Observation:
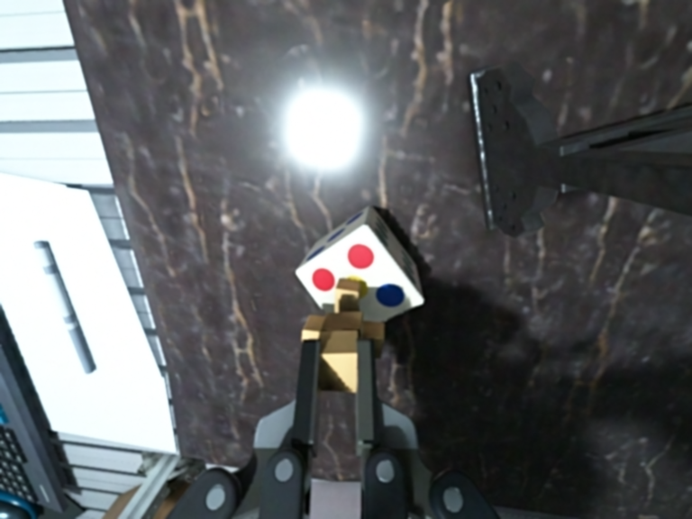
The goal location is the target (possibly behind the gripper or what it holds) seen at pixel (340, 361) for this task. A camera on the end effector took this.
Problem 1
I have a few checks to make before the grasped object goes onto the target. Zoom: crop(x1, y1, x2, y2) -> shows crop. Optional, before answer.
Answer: crop(250, 240, 410, 400)
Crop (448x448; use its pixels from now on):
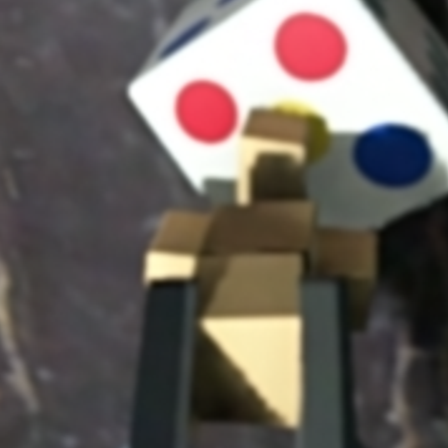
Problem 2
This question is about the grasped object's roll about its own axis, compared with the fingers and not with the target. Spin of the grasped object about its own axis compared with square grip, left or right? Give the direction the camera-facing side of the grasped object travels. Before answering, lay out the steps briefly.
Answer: Across its leading end, its midline runs from (192, 306) to (304, 304)
Square in the fingers, that would run from (192, 304) to (304, 306)
So it's rolled about 3° left
Answer: left
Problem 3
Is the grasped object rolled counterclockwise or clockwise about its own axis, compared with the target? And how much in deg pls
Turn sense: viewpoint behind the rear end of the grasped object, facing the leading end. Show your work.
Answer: Across its leading end, its midline runs from (192, 306) to (304, 304)
Matched to the target, that would run from (192, 305) to (304, 305)
So it's rolled about 2° counterclockwise
Answer: counterclockwise, 2°
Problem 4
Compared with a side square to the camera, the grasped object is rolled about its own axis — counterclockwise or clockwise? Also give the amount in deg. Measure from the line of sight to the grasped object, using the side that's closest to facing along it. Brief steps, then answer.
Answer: Across its leading end, its midline runs from (192, 306) to (304, 304)
Square to the camera, that would run from (192, 303) to (304, 308)
So it's rolled about 5° counterclockwise
Answer: counterclockwise, 5°
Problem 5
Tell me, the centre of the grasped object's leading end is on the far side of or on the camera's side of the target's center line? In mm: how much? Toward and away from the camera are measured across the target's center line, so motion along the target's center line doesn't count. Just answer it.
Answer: camera's side, 8.5 mm
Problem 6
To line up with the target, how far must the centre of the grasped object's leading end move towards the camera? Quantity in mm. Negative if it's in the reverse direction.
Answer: -8.5
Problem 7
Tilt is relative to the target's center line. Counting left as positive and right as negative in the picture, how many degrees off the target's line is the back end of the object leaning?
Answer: -7°
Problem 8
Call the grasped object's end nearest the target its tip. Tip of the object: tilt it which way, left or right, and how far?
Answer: 7° to the right
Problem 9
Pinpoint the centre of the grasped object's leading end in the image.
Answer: (248, 305)
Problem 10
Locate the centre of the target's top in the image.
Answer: (253, 340)
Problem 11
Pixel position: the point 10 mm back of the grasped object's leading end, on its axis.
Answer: (246, 352)
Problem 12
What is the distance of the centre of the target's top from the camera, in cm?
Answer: 14.5 cm
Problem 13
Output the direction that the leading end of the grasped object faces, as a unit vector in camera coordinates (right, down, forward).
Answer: [0.01, -0.41, 0.91]
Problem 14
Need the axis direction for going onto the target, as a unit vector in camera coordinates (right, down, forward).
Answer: [0.13, -0.36, 0.92]
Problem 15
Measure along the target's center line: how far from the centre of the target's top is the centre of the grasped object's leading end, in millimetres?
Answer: 2.4 mm
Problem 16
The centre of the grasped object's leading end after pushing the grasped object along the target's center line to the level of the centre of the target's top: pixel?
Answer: (250, 295)
